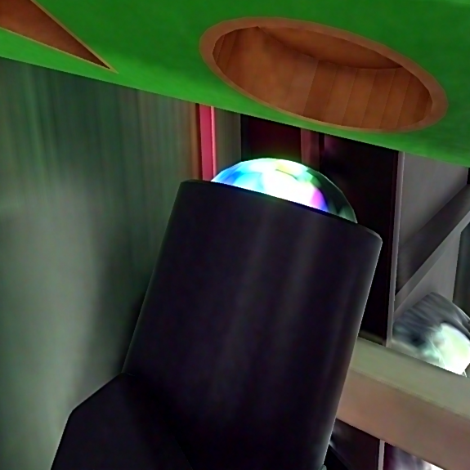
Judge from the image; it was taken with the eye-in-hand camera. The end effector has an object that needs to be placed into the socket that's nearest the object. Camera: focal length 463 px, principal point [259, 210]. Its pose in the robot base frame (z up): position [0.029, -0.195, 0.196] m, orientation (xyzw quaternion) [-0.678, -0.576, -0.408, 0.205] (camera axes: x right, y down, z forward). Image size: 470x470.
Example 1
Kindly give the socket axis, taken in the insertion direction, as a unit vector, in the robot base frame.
[-0.88, 0.47, 0.00]
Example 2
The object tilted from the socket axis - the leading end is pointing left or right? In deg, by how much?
0.4° left
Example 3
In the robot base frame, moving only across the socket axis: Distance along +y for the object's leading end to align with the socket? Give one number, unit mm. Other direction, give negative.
-4.1
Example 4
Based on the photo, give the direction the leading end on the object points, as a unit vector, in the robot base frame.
[-0.88, 0.48, -0.01]
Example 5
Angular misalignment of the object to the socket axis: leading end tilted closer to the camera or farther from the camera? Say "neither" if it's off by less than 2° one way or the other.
neither
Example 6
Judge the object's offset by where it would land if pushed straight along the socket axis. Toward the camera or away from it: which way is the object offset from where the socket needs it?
Away
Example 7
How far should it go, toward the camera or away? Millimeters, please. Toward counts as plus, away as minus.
+5.7 mm
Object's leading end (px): [294, 164]
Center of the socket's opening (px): [318, 86]
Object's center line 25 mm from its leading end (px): [261, 276]
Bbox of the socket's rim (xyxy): [212, 26, 432, 128]
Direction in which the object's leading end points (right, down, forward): [0.28, -0.96, 0.09]
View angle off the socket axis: 69.4°
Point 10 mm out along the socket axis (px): [304, 132]
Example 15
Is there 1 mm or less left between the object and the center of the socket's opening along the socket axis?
No
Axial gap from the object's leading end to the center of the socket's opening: 15.9 mm
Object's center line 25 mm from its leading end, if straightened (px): [260, 276]
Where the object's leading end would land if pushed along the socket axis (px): [314, 95]
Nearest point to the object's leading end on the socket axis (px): [296, 159]
